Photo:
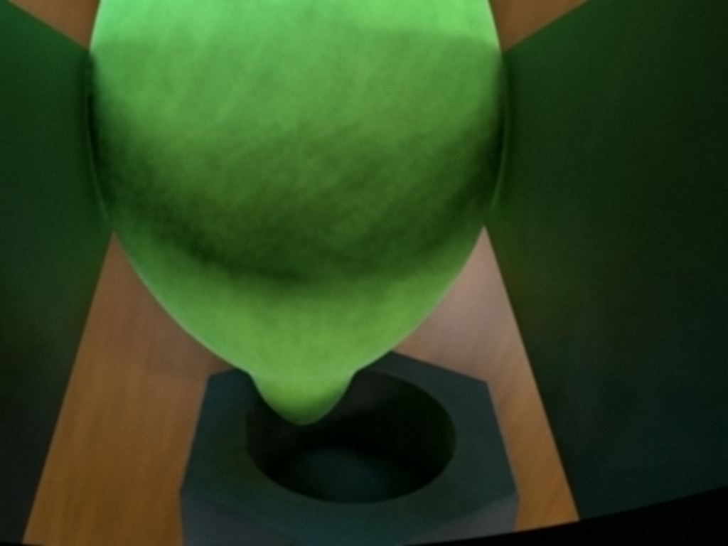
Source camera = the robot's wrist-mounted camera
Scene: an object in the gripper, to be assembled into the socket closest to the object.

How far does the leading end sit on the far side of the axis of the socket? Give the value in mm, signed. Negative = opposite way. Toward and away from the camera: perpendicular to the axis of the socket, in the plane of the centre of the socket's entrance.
-0.7
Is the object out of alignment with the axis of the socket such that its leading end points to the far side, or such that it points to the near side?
near side
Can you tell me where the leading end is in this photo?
(303, 421)
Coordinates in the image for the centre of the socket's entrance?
(350, 428)
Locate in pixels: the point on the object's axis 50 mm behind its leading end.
(297, 26)
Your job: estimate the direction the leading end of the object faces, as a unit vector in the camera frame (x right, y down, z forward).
[-0.01, 0.95, 0.32]
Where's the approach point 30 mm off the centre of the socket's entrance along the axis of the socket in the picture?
(360, 223)
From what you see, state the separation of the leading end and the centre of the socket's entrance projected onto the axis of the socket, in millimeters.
1.5 mm
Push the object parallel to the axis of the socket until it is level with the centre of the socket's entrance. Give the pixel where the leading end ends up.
(302, 430)
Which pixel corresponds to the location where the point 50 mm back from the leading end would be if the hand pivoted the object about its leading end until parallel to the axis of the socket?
(309, 35)
